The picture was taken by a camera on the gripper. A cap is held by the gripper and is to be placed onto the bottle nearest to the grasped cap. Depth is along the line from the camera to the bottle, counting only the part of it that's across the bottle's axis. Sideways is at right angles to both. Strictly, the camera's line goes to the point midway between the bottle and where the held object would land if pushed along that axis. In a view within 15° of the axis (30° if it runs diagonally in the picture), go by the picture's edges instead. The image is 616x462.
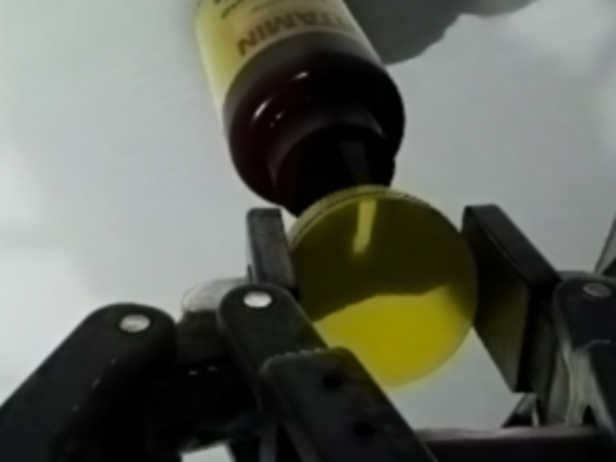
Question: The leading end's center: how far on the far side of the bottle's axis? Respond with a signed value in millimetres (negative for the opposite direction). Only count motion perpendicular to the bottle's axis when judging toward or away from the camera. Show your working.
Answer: Leading end at (367, 278), bottle at (335, 176)
Gap along the axis ≈ 47.9 mm
Pushed straight on, it lands at (316, 157)
Its miss has a component of 24.6 px closer to the camera
Scale that way ≈ 3.1 px/mm
Offset = 24.6 / 3.1 = 7.9 mm
Answer: -7.9
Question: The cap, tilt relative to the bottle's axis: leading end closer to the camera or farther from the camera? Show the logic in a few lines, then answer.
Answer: If it were straight, the cap would be seen about 44° from end-on
It's seen about 17° from end-on
Its tail end leans 44 - 17 = 27° closer to the camera, so its leading end points farther from the camera
Answer: farther
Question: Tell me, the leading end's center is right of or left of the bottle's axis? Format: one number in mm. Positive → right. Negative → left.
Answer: -2.6
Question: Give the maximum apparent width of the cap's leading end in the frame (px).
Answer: 190 px
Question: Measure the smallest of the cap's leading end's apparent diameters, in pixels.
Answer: 180 px
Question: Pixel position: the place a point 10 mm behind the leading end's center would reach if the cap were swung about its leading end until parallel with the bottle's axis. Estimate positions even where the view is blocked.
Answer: (380, 310)
